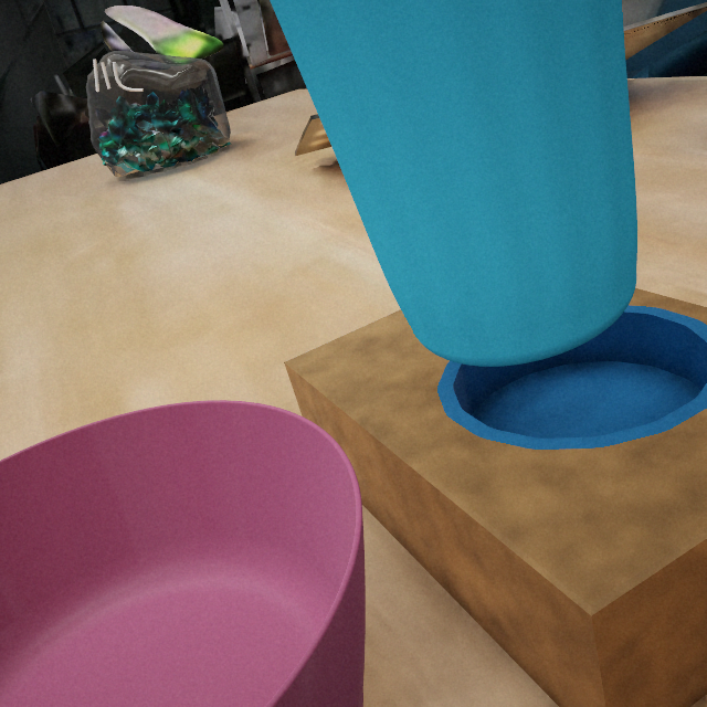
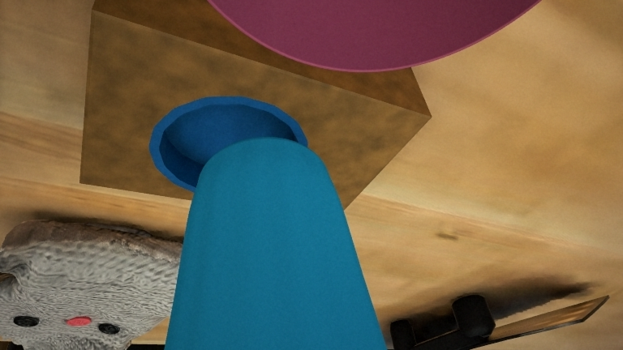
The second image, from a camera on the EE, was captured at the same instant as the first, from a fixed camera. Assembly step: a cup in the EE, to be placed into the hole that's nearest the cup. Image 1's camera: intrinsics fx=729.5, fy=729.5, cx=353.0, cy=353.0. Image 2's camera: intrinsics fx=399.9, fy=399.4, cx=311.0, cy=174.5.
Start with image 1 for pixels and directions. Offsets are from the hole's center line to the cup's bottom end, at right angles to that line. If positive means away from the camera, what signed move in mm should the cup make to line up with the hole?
-9.1 mm
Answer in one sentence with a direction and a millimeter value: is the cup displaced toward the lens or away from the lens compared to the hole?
It is displaced 9.1 mm away from the lens.
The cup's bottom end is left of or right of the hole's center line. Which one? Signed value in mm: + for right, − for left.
-10.4
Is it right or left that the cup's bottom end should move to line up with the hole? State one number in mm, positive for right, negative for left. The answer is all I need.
10.4
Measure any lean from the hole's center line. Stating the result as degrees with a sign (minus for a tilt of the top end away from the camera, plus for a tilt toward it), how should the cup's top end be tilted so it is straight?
-4°
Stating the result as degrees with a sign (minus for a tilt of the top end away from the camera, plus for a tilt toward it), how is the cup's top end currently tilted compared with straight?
+4°
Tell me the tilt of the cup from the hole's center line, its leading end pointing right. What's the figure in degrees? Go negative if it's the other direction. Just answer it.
3
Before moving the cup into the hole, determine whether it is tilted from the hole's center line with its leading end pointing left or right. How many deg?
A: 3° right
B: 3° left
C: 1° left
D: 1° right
A
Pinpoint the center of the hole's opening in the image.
(576, 366)
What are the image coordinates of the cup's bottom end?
(522, 311)
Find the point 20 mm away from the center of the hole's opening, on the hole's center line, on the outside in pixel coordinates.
(565, 290)
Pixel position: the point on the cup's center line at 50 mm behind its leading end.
(474, 113)
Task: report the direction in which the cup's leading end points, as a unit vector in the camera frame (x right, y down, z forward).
[0.32, 0.83, 0.47]
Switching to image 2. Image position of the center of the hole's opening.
(231, 154)
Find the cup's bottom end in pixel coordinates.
(264, 178)
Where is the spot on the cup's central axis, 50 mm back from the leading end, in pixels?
(271, 286)
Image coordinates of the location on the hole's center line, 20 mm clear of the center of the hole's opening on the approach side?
(231, 192)
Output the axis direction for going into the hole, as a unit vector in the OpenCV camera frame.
[-0.12, -0.79, 0.60]
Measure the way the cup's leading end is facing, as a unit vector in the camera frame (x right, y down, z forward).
[-0.13, -0.73, 0.67]
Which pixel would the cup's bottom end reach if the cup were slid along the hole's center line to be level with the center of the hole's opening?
(263, 156)
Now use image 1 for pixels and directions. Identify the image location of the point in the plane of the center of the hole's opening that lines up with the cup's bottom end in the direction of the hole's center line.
(530, 355)
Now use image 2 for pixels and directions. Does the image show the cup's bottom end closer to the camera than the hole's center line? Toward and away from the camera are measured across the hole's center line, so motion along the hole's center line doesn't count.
No
